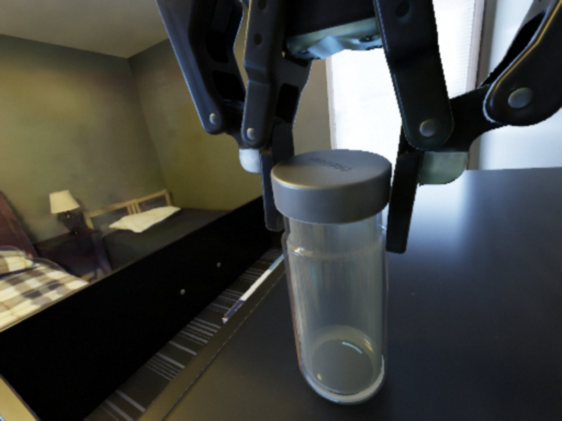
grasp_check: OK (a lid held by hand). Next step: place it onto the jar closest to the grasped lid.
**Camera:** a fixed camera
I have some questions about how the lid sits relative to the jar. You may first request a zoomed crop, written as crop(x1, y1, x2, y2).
crop(260, 140, 440, 320)
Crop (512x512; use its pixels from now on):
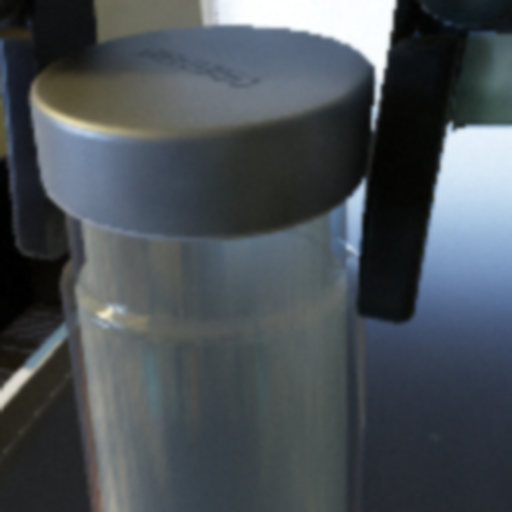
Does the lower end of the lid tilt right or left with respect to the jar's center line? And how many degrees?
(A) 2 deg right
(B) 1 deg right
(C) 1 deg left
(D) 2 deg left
D
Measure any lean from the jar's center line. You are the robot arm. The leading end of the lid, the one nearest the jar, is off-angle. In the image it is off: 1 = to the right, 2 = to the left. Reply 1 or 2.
2
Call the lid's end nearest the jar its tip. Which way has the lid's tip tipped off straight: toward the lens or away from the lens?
Away from the lens, by 10°.
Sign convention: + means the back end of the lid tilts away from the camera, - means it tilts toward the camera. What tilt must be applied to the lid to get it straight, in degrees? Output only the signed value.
+10
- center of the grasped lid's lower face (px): [196, 160]
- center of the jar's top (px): [203, 254]
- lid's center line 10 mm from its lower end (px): [194, 93]
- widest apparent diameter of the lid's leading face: 325 px
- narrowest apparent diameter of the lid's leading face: 139 px
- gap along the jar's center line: 14.6 mm
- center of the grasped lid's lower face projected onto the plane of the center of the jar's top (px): [203, 253]
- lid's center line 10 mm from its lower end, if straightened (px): [191, 90]
